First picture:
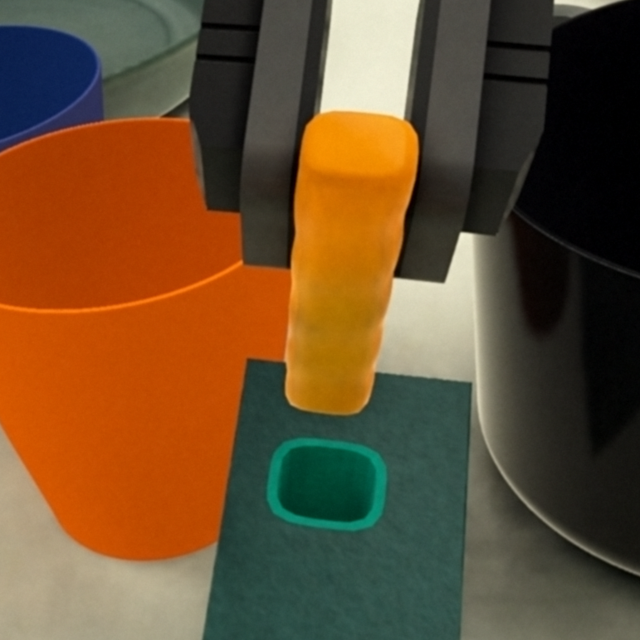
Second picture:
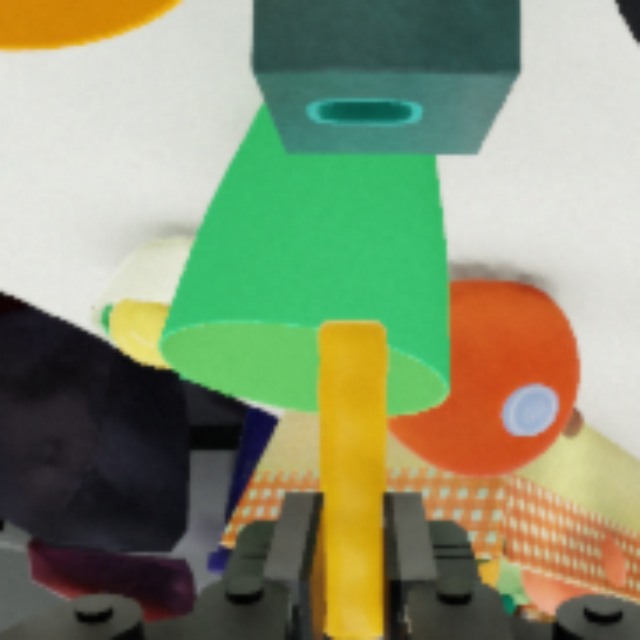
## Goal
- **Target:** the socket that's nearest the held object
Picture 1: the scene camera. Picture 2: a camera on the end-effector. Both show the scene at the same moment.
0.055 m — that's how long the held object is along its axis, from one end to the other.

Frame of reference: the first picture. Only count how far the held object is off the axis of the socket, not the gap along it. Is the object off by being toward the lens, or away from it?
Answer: Toward the lens, 4 mm.

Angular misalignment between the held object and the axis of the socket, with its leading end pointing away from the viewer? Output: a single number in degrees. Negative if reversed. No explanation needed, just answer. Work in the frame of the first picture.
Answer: +8

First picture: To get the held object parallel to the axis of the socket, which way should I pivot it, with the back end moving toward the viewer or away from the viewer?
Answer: Away
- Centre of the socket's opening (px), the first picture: (326, 483)
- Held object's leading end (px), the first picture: (327, 386)
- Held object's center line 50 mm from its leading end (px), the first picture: (354, 172)
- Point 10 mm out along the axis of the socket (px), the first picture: (330, 452)
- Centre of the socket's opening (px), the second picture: (364, 112)
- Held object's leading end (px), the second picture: (352, 322)
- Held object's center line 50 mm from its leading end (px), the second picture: (354, 606)
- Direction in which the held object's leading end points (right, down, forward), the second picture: [0.01, -0.98, -0.20]
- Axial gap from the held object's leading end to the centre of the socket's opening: 34 mm
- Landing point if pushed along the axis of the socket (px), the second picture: (355, 118)
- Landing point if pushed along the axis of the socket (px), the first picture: (313, 503)
